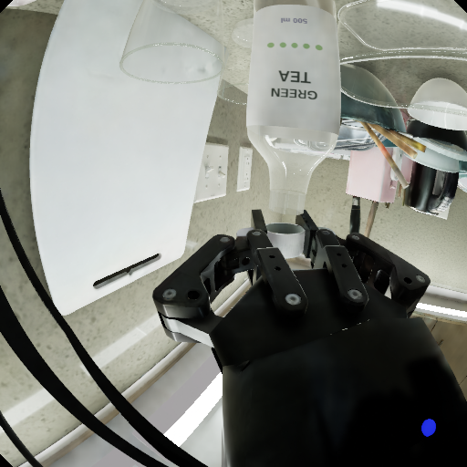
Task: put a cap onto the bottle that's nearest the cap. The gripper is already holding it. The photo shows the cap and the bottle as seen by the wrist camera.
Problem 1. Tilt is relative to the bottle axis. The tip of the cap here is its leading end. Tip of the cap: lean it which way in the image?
Right
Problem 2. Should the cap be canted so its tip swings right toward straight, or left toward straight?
Right
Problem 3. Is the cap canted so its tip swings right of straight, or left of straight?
Left
